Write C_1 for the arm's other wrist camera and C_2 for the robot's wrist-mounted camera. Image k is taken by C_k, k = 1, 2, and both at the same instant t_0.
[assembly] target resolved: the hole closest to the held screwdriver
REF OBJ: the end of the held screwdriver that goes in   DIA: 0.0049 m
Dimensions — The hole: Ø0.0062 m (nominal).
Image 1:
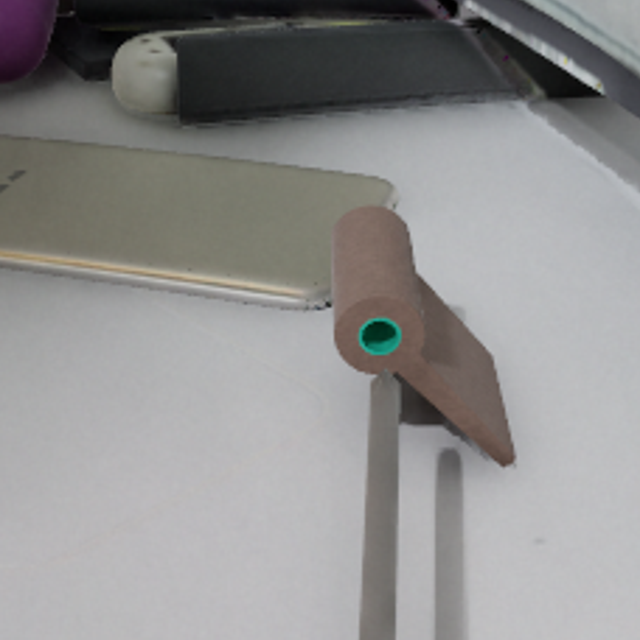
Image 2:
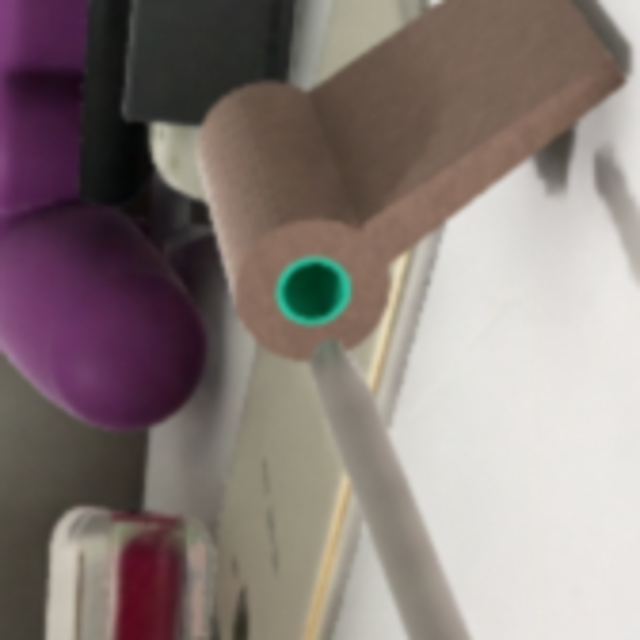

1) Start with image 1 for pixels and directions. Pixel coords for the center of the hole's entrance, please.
[379, 336]
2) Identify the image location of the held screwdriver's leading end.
[385, 369]
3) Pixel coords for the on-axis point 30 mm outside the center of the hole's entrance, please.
[388, 432]
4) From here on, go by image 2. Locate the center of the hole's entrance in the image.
[313, 291]
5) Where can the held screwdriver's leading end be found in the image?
[324, 341]
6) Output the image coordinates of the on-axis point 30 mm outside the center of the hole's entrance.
[359, 431]
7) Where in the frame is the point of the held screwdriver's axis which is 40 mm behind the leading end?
[416, 579]
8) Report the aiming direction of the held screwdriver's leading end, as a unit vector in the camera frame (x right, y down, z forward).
[-0.18, -0.51, 0.84]
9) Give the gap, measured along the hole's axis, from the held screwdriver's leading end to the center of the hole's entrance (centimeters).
1.2 cm
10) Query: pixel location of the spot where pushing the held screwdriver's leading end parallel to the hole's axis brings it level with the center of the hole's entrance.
[307, 288]
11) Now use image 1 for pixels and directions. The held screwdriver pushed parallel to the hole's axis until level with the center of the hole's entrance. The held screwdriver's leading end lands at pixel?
[381, 333]
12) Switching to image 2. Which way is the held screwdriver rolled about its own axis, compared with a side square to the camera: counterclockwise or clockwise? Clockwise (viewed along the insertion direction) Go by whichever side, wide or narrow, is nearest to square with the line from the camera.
counterclockwise
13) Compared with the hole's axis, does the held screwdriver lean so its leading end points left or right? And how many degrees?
left, 2°
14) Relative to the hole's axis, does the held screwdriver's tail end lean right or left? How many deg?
right, 2°
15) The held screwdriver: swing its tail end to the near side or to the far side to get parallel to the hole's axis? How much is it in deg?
near side, 4°
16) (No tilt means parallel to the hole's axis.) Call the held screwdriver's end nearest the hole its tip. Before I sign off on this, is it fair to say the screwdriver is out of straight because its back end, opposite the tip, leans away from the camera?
Yes
